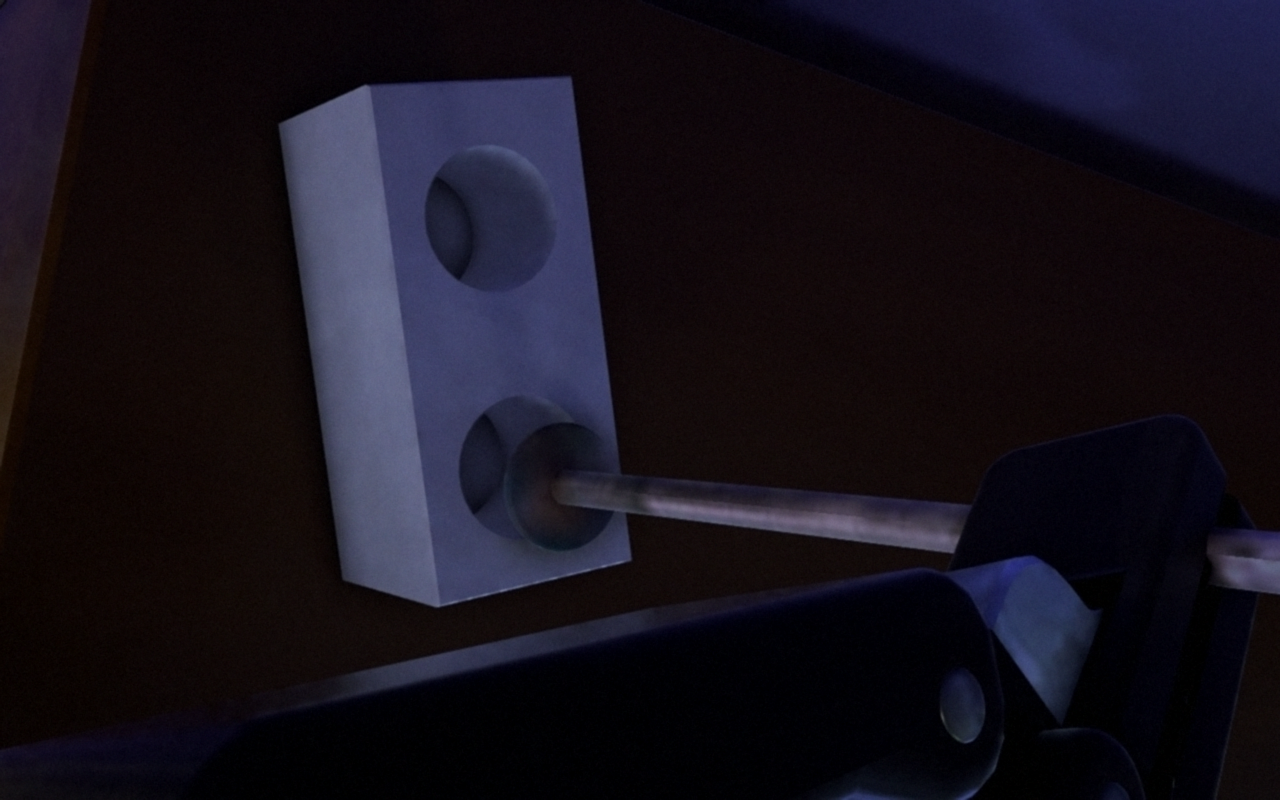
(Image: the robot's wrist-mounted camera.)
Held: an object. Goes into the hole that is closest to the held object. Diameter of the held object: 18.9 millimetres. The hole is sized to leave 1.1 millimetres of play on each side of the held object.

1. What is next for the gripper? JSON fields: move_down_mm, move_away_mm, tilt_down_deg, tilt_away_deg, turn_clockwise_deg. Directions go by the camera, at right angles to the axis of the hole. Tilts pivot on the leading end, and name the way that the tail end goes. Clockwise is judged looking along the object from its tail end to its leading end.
{"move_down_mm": -2.2, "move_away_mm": -5.2, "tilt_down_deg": 0, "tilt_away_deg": -1, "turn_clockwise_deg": 0}
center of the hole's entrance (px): (524,467)
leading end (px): (559,486)
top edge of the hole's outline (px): (532,395)
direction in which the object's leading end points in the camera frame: [-0.55, -0.01, 0.84]
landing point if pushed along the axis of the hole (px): (554,485)
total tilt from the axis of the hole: 1 degree
